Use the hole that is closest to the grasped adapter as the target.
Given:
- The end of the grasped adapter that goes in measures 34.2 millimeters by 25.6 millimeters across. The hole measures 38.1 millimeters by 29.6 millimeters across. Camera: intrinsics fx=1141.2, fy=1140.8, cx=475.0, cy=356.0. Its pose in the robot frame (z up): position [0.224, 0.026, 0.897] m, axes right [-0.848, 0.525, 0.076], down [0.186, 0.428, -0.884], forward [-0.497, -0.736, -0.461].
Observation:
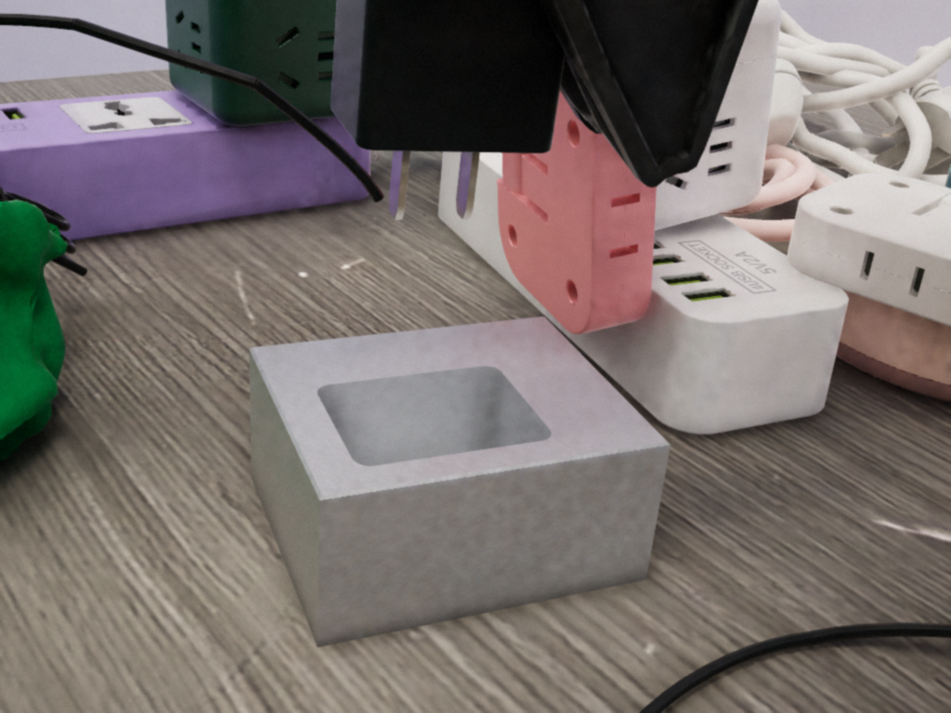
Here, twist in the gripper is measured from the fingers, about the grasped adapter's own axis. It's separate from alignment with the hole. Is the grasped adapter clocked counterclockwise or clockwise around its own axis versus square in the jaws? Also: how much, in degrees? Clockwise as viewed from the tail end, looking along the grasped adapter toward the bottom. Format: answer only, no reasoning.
1° counterclockwise
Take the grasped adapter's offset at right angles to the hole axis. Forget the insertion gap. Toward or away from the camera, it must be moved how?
Toward the camera
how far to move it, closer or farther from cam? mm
closer, 9.3 mm
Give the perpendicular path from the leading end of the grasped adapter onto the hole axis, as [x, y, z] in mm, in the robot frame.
[2.4, 9.4, 0.0]
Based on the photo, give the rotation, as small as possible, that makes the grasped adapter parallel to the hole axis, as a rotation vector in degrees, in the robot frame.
[0, 2, 0]
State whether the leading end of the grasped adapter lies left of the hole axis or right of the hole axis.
left
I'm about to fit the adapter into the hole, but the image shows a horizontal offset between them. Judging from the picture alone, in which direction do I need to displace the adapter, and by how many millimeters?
Right, 2.8 mm.
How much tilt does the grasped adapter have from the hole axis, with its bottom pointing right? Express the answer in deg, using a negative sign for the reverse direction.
-2
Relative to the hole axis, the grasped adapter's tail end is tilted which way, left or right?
right
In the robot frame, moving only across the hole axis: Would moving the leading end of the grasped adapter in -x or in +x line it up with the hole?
+x
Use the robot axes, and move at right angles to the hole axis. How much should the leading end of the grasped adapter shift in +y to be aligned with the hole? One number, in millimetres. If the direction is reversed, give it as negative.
9.4
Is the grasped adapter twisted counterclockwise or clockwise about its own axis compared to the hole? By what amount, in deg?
4° clockwise
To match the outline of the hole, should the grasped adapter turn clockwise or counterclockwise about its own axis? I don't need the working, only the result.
counterclockwise
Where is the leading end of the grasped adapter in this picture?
(429,216)
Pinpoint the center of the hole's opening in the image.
(432,411)
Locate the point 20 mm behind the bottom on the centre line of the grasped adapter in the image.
(440,108)
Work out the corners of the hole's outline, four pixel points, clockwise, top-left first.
(313,386), (495,364), (557,438), (357,468)
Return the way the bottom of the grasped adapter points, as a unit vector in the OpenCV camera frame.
[-0.11, 0.89, 0.44]
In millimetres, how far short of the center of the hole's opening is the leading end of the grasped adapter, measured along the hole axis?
35.3 mm
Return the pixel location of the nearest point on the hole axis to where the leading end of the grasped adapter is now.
(444,236)
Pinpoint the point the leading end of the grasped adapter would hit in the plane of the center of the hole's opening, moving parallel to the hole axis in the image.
(419,386)
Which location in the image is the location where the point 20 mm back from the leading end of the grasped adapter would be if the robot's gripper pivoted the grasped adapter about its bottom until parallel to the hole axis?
(436,108)
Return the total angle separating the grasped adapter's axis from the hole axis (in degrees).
2
